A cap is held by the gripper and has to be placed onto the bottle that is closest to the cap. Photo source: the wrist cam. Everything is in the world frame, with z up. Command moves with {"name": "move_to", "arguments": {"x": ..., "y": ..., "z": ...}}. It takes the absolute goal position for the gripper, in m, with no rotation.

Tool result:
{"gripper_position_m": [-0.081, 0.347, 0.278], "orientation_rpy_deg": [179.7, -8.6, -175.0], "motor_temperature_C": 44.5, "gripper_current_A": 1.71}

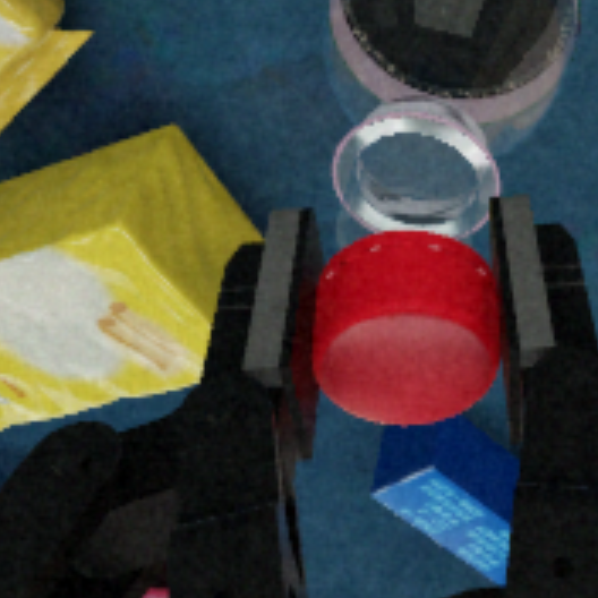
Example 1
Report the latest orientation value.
[179.7, -8.6, -175.0]
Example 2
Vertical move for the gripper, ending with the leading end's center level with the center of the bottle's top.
{"name": "move_to", "arguments": {"x": -0.081, "y": 0.347, "z": 0.264}}
